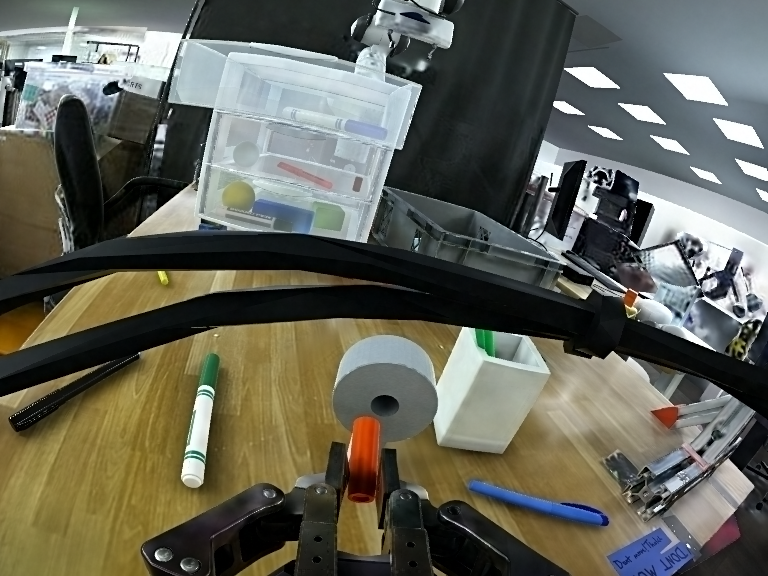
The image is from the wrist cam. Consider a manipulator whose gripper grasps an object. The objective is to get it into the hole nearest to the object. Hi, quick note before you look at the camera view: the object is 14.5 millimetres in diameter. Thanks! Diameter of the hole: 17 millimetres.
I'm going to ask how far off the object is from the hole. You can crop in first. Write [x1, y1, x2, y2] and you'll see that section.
[300, 360, 450, 510]
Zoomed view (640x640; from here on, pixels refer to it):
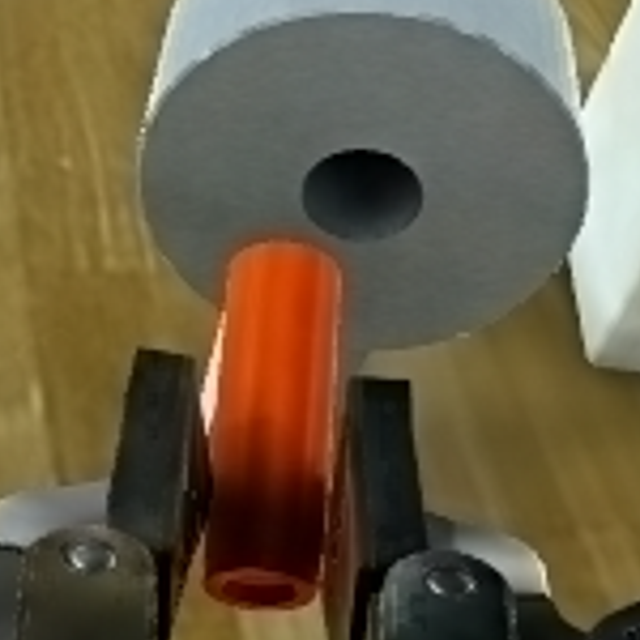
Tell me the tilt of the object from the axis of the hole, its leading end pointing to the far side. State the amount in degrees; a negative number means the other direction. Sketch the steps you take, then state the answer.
If it were straight, the object would be seen about 43° from end-on
It's seen about 56° from end-on
Its rear end leans 56 - 43 = 13° to the far side, so its leading end points to the near side
=> -13
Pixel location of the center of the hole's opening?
(362, 196)
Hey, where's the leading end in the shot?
(284, 272)
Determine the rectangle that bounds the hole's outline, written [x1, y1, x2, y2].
[301, 149, 423, 241]
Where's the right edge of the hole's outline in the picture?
(423, 201)
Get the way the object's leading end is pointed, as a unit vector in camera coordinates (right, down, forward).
[0.03, -0.57, 0.82]
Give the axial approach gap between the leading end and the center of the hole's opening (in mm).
16.3 mm
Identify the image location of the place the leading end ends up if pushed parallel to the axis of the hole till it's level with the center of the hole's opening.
(292, 194)
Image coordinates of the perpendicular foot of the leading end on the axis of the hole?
(358, 275)
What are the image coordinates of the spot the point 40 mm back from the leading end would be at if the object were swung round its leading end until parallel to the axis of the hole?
(260, 505)
